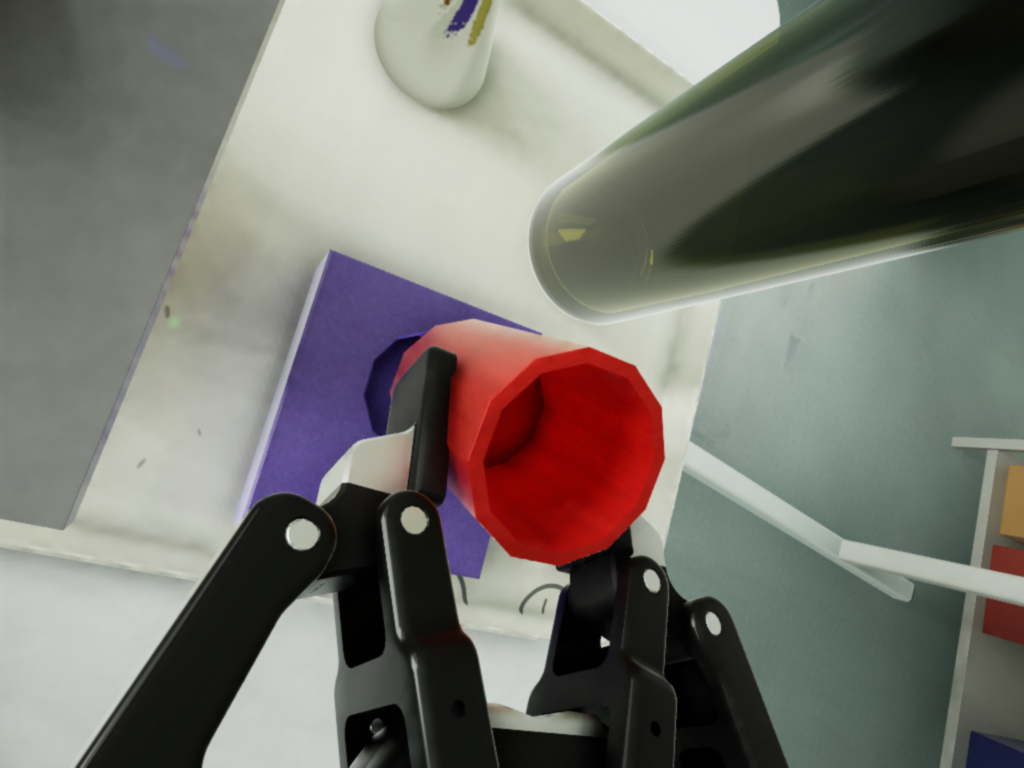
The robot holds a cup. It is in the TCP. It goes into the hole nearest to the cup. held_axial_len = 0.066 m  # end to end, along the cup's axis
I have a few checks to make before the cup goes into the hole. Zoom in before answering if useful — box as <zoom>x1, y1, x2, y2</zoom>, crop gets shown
<zoom>320, 290, 660, 630</zoom>
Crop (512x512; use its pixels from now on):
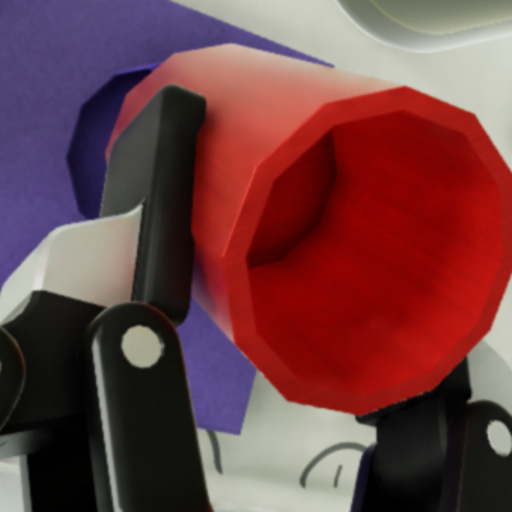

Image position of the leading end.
(218, 157)

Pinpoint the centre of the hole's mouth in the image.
(167, 160)

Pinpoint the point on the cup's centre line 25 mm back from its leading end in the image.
(265, 185)

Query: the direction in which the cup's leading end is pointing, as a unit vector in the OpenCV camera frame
[-0.40, -0.18, 0.90]

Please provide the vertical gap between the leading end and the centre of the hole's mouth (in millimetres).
30.9

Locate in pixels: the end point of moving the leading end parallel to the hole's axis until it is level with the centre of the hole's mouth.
(167, 159)

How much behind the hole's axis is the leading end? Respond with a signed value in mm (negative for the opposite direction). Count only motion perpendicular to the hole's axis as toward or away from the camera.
0.2

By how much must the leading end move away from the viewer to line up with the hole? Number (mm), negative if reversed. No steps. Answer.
-0.2

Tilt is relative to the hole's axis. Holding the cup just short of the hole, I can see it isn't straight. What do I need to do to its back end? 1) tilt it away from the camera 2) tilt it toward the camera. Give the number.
1

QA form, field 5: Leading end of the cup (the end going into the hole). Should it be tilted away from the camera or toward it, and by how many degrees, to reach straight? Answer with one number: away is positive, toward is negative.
-3°

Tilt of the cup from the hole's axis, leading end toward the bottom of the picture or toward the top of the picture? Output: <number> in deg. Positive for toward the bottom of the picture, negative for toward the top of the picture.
-12

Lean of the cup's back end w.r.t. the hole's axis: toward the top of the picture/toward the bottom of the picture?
Down

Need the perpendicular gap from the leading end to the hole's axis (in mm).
0.2
